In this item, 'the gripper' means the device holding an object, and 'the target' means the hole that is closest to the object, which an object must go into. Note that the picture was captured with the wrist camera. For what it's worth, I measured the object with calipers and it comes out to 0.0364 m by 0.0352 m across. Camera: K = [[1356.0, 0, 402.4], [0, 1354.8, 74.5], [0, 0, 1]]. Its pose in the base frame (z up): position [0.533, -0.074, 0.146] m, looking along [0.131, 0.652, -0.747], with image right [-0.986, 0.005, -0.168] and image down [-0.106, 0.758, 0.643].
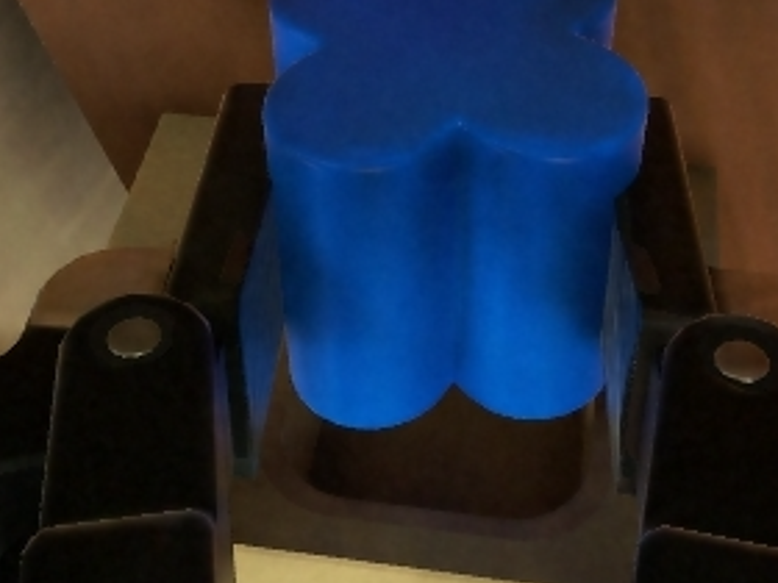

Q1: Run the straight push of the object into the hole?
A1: No. Twist the object 12 deg clockwise, as seen from its back end. Then slide it straight in.
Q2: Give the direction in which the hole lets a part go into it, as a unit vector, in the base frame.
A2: [0.00, 1.00, 0.00]
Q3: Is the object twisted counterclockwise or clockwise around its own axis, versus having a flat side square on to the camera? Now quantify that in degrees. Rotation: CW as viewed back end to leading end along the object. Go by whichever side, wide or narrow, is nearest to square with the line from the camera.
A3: 6 deg counterclockwise
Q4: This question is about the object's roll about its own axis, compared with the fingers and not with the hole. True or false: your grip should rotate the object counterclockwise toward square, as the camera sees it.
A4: False
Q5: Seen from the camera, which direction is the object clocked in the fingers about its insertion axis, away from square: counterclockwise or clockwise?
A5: counterclockwise
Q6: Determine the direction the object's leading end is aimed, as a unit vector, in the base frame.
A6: [0.00, 1.00, 0.00]
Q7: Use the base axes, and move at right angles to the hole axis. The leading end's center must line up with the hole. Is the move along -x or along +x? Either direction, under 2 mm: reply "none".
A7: none
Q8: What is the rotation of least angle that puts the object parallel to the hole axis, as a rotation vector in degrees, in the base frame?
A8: [0, 0, 0]
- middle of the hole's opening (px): (444, 380)
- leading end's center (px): (445, 300)
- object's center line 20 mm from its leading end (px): (447, 180)
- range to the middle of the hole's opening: 17.2 cm
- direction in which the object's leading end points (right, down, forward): [0.01, 0.76, 0.65]
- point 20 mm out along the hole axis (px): (447, 273)
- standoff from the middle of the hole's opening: 14.7 mm
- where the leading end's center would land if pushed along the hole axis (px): (443, 377)
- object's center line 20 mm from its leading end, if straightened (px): (448, 180)
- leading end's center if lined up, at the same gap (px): (446, 303)
